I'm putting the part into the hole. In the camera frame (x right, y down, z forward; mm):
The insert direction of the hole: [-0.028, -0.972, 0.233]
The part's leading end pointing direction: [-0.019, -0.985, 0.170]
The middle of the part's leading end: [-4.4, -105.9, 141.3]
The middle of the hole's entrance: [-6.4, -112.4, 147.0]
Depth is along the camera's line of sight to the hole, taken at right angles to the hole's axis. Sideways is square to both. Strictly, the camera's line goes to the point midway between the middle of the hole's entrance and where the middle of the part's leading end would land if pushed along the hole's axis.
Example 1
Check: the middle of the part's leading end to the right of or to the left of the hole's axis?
Right

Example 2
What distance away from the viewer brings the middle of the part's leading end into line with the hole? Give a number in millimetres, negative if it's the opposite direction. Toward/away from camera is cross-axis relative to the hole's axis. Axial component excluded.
+4.0

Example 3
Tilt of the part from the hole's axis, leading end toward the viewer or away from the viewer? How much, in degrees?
Toward, 4 degrees

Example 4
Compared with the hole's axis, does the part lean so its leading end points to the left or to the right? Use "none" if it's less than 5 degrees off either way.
none
